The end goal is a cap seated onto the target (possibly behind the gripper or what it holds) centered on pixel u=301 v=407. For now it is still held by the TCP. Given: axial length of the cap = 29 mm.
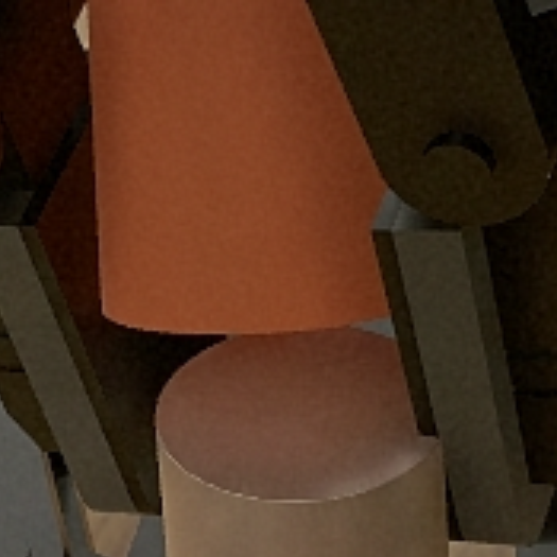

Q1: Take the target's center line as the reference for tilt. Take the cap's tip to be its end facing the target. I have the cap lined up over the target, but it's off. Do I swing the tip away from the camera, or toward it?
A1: Away from the camera.
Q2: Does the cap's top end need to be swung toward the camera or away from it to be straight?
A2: The top end needs to be swung toward the camera.
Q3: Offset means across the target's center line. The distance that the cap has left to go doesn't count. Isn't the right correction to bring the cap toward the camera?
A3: Yes
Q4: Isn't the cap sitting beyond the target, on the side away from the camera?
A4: Yes
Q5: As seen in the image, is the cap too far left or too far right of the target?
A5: Too far left
